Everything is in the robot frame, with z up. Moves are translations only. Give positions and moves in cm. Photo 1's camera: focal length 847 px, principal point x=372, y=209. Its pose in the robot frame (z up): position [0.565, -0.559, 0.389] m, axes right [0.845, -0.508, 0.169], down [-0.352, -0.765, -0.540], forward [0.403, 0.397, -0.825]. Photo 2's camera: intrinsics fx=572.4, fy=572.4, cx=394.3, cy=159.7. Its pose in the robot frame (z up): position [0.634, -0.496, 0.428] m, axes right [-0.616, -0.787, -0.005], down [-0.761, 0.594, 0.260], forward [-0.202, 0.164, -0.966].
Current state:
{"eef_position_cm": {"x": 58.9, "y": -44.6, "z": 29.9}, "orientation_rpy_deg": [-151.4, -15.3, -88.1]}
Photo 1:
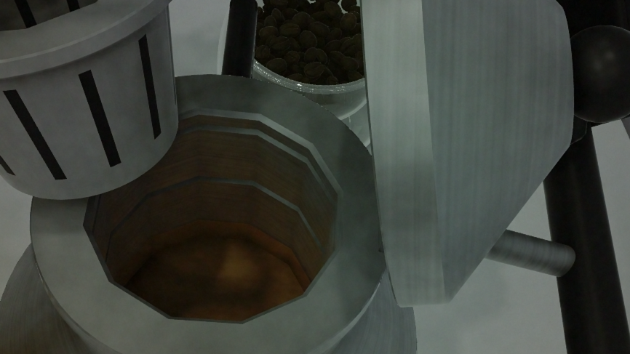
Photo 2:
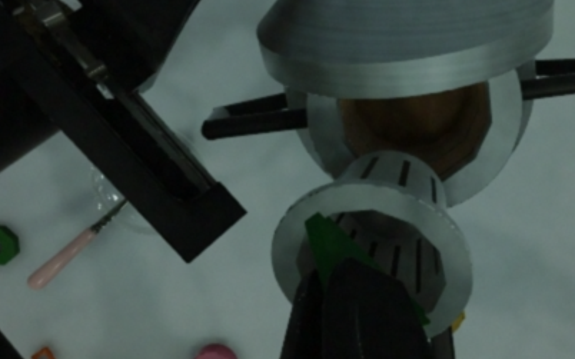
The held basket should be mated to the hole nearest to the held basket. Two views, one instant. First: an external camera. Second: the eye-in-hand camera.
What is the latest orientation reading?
[-151.4, -15.3, -88.1]

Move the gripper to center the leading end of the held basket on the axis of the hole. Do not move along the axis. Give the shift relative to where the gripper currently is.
{"x": 1.7, "y": -2.2, "z": 0.0}
